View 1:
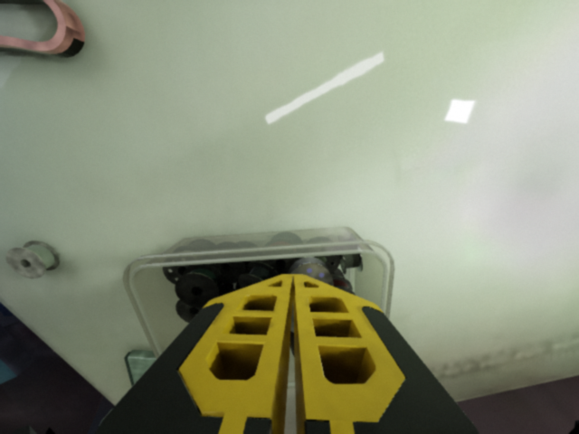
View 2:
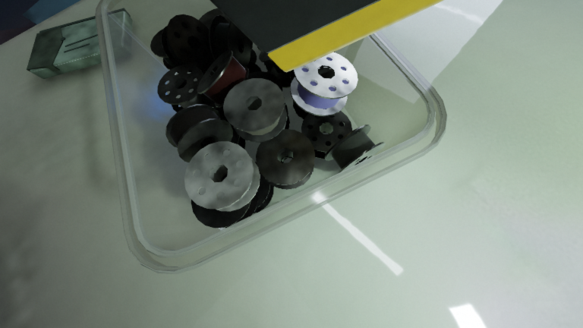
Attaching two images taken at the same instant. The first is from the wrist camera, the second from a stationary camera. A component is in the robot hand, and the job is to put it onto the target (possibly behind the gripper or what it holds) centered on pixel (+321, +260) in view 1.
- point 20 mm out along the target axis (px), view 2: (332, 96)
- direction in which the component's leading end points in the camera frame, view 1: [0.00, -0.14, 0.99]
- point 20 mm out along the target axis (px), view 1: (326, 284)
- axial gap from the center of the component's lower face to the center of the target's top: 14 mm
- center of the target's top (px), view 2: (326, 128)
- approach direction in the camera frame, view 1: [0.01, -0.36, 0.93]
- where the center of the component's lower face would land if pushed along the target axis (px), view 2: (316, 114)
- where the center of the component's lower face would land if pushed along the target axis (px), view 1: (307, 261)
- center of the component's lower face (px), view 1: (308, 277)
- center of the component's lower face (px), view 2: (318, 92)

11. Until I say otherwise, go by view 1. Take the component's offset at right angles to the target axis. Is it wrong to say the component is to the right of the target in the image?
Yes

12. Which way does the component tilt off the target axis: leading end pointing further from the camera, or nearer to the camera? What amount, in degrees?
further, 13°

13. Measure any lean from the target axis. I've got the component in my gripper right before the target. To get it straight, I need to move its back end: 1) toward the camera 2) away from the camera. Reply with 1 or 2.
2
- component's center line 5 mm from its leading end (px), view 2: (322, 81)

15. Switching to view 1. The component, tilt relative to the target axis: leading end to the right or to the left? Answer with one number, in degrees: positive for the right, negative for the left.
-3

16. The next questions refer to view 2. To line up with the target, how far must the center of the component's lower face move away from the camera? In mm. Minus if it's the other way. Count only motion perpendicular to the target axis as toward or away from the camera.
-6

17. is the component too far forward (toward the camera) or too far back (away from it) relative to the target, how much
too far back, 6 mm
